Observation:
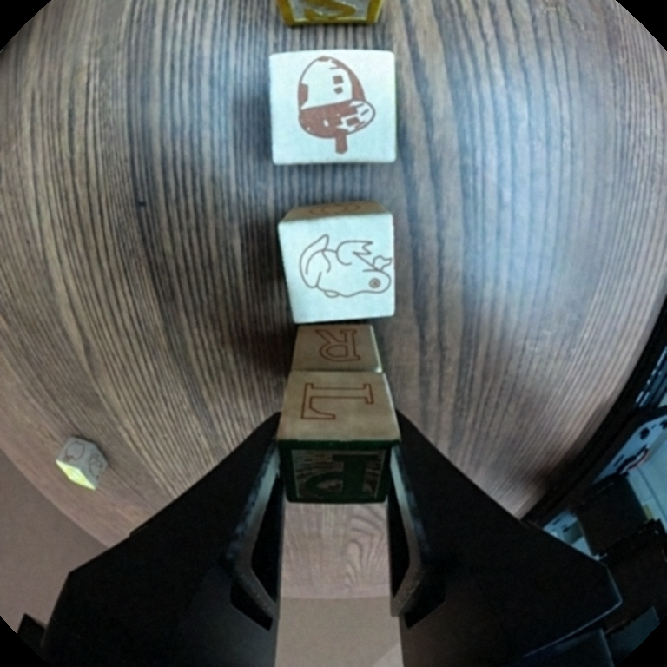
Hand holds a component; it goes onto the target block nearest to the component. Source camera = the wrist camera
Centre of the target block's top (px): (336, 403)
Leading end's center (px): (336, 406)
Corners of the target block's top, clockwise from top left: (289, 370), (382, 369), (375, 429), (297, 430)
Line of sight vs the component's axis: 41 degrees
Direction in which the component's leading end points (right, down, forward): [0.00, -0.45, 0.89]
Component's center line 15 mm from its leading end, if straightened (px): (337, 441)
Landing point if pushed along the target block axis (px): (336, 399)
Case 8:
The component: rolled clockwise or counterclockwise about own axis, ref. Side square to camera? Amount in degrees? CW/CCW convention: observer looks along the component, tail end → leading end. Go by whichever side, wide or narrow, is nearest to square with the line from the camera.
2 degrees clockwise
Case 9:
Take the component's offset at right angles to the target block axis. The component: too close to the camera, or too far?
Too close
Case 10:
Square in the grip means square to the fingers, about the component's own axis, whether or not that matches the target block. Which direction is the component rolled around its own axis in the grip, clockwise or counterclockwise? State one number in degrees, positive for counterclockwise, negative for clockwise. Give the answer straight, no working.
-2
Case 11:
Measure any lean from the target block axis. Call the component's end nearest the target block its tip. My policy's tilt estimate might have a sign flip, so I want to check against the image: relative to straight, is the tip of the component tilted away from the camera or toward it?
The tip is tilted away from the camera.
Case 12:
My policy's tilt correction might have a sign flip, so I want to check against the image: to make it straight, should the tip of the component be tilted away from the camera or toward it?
The tip should be tilted toward the camera.
